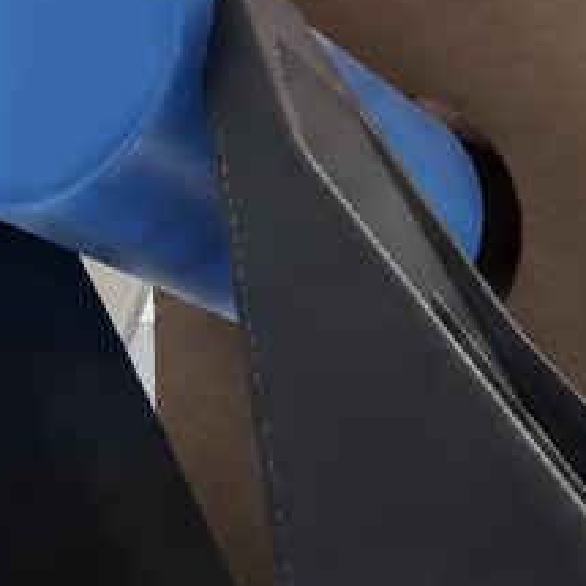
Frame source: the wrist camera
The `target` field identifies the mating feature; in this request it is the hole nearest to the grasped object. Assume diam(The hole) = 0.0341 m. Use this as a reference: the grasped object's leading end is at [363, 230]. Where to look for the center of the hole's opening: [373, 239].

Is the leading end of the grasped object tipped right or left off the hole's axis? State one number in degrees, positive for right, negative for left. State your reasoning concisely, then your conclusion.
Leading end at [363, 230]
50 mm back along its center line: [101, 80]
If it were straight, that would be at [179, 100]
The difference has a component of 83.0 px left
At about 10.49 px/mm, that's 83.0 / 10.49 = 7.9 mm
Its back end leans asin(7.9 / 50) = 9° that way, so its leading end points right
=> +9

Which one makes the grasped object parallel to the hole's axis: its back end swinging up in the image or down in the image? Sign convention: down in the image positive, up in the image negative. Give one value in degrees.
+3
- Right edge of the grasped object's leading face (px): [485, 214]
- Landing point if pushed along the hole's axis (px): [372, 237]
